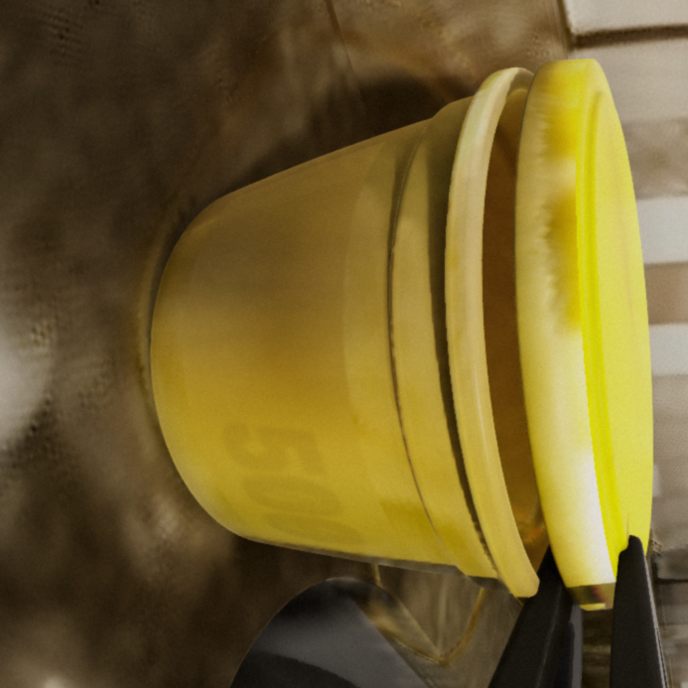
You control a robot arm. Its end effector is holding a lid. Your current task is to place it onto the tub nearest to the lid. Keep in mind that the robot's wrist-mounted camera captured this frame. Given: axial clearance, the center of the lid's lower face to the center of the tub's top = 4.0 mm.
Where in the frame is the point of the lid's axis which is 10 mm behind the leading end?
x=632, y=331

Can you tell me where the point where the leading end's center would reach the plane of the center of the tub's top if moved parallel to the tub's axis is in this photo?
x=569, y=335

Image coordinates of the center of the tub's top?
x=564, y=339

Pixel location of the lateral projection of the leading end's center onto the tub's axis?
x=583, y=337

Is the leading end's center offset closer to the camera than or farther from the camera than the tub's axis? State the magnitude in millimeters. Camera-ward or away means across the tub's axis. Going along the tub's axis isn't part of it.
5.3 mm farther

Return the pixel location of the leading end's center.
x=586, y=334
